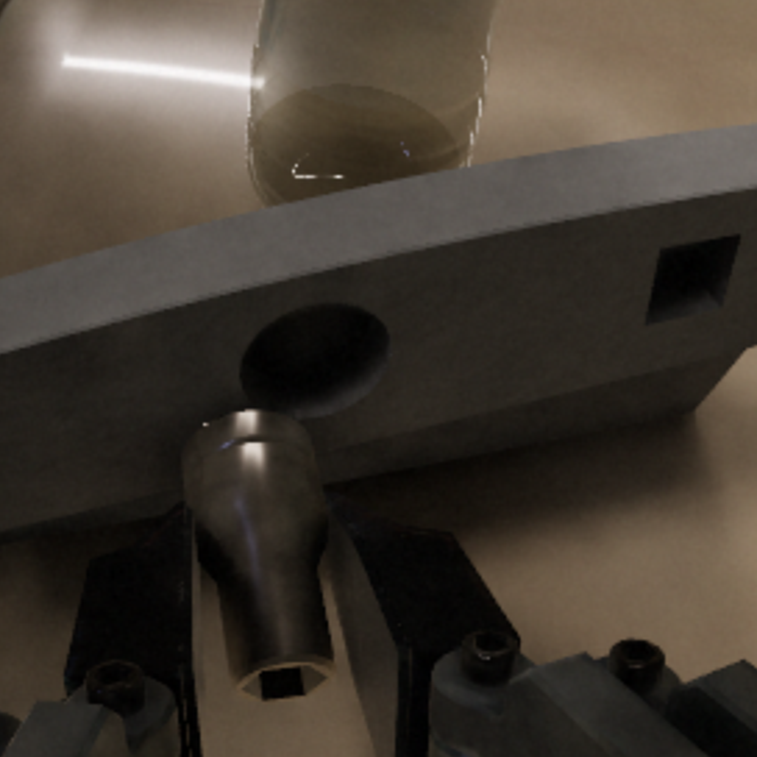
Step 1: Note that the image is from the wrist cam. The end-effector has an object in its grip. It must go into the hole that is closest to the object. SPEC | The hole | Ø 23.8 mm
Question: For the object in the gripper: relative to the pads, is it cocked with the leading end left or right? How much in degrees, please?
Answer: 3° left
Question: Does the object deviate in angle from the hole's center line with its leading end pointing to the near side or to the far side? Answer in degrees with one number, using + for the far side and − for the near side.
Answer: -1
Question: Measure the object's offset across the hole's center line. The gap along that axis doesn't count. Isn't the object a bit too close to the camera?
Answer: No
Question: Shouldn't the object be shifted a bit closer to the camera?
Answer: Yes
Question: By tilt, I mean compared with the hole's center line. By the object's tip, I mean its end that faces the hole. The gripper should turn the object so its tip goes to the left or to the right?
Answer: So the tip goes to the left.
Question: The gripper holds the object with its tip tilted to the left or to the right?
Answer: The tip is tilted to the right.
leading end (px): [245, 445]
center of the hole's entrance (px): [316, 364]
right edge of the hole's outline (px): [391, 342]
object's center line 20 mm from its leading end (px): [262, 548]
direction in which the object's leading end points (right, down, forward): [-0.10, -0.79, 0.60]
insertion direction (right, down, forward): [-0.15, -0.77, 0.62]
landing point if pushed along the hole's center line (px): [243, 439]
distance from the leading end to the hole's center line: 18.8 mm
